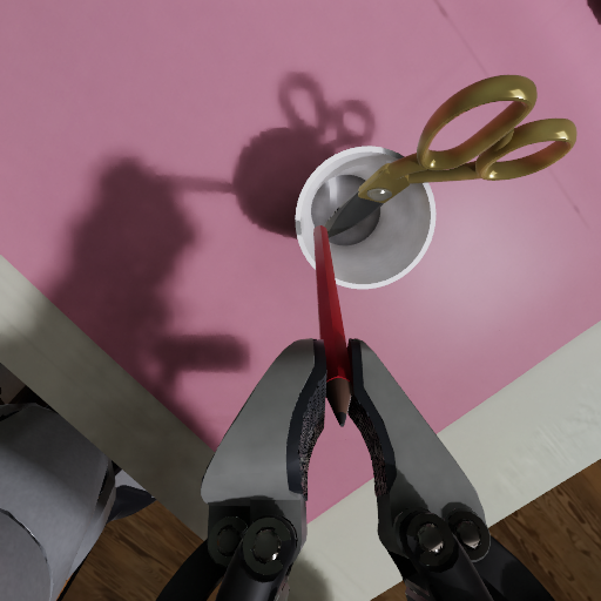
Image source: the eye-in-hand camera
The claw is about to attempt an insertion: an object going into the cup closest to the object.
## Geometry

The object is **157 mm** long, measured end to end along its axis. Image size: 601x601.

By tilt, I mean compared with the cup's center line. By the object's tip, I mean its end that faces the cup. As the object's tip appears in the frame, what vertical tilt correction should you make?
Tip tilted down
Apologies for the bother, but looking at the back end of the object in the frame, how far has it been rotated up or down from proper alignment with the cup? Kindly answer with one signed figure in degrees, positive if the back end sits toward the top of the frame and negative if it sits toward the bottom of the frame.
-9°
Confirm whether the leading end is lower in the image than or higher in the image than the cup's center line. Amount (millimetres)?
Lower, 5.7 mm
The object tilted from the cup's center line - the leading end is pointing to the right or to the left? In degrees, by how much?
Right, 1°
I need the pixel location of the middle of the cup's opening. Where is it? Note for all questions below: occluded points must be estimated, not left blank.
(365, 220)
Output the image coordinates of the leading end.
(320, 232)
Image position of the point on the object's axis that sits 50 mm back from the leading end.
(323, 262)
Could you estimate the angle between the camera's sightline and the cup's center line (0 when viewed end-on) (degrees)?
10°
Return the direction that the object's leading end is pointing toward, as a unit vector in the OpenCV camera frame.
[0.01, -0.43, 0.90]
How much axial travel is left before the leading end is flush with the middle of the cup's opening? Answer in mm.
Can't tell exactly when looking along the axis: about 0 to 23 mm. A look from the side would help.
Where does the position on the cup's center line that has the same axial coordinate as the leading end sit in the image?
(367, 222)
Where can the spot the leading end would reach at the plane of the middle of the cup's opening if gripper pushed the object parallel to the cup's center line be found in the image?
(319, 230)
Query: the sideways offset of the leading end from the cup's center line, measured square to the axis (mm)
27.6 mm
